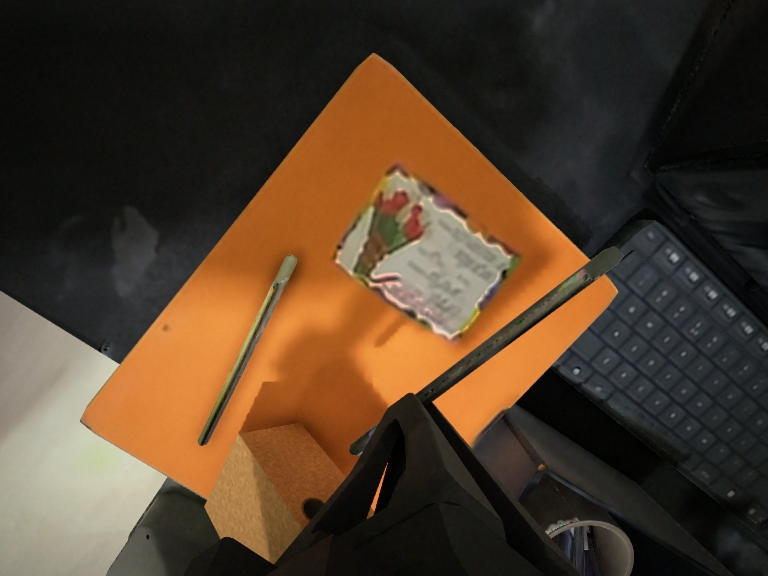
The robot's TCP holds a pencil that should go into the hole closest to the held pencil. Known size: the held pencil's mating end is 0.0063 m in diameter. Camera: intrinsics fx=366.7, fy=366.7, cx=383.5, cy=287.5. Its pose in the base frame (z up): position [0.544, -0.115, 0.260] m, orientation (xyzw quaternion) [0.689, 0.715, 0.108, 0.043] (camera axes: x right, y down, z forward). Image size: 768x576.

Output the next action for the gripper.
Tilt the pencil's rear end 21° left and 5° to the far side, pivoting on its leading end. Move the pencil 5 mm to the near side. Then guide it straight in.

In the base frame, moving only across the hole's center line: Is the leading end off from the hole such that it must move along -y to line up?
Yes

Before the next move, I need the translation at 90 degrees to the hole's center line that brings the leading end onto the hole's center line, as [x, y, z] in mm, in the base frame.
[-1.3, -2.8, 4.0]

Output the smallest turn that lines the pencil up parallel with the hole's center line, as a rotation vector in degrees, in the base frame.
[-5, -10, 19]

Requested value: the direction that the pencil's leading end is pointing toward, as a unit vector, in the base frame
[0.72, -0.67, -0.19]
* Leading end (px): [351, 451]
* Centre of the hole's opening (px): [316, 510]
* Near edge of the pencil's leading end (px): [349, 455]
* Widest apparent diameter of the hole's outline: 27 px
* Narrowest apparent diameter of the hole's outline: 20 px
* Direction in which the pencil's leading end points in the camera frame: [-0.72, 0.64, 0.27]
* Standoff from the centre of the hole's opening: 31 mm
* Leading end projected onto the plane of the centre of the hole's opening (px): [323, 505]
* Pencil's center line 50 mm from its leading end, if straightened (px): [402, 356]
